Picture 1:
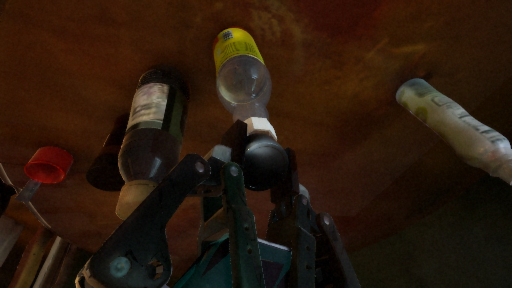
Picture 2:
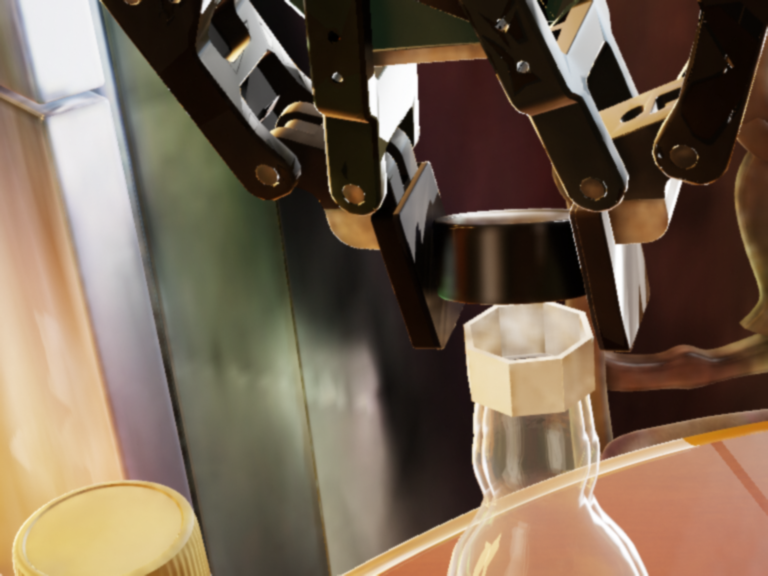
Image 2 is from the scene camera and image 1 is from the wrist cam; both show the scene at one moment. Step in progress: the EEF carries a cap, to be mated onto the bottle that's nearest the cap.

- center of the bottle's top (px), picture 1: (257, 143)
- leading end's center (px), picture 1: (256, 156)
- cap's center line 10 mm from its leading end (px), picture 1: (260, 162)
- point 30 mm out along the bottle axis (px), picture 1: (265, 175)
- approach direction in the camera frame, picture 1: [-0.17, -0.67, 0.72]
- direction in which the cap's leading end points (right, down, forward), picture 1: [-0.27, -0.41, 0.87]
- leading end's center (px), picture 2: (515, 293)
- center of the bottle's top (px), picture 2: (527, 330)
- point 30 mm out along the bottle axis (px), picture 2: (520, 208)
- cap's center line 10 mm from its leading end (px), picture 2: (513, 248)
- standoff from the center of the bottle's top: 10.6 mm
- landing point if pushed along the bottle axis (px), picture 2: (518, 335)
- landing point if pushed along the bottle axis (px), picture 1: (253, 145)
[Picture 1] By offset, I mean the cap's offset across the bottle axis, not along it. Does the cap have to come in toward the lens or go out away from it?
in
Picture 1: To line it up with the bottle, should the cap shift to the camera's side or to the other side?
the camera's side
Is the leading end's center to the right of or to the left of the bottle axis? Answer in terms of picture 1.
left
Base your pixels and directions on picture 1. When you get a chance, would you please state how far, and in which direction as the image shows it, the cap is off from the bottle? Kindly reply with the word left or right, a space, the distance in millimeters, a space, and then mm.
left 2.9 mm
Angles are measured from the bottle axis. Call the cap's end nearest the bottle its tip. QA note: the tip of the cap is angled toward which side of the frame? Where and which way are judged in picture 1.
Left
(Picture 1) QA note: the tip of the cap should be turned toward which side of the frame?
Right
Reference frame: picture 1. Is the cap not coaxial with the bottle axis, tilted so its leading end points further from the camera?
yes
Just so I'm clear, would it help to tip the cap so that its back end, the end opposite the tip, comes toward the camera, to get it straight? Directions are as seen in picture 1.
No
